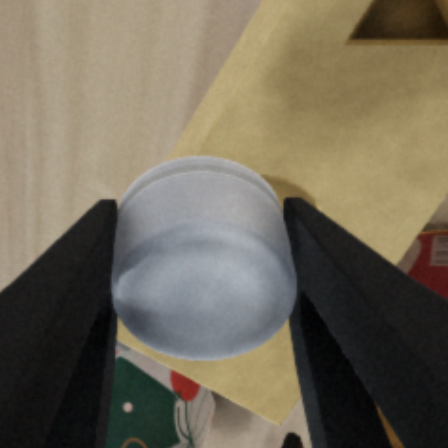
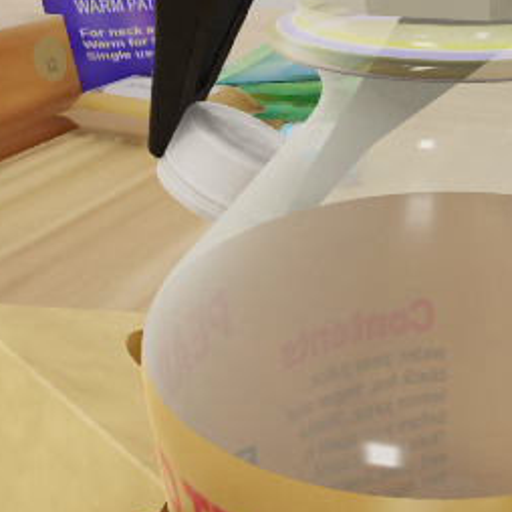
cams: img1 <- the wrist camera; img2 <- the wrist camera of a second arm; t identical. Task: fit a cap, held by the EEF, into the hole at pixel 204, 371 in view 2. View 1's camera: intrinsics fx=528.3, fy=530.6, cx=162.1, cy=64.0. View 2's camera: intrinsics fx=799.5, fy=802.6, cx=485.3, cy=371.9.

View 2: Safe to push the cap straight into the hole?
No. Swing the cap's rear end 13° away from the camera, pivoting on its leading end. Shift the cap 13.5 mm right and 21.4 mm toward the camera. Then slide it straight in.
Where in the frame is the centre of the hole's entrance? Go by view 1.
(258, 241)
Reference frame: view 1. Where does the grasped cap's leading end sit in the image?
(199, 227)
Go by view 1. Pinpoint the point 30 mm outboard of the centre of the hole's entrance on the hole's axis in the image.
(281, 322)
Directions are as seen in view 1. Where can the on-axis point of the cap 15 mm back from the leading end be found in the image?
(203, 294)
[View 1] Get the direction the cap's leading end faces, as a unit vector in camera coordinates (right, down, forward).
[0.02, -0.40, 0.92]
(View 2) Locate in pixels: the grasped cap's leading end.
(222, 197)
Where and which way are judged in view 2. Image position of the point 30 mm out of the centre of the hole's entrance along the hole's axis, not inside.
(268, 252)
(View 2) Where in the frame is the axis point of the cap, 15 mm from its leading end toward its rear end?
(250, 141)
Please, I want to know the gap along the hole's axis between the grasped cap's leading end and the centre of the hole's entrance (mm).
31.7 mm
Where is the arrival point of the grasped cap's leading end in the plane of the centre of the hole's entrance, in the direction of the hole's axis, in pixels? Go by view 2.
(162, 315)
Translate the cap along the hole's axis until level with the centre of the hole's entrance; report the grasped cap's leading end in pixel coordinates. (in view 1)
(194, 162)
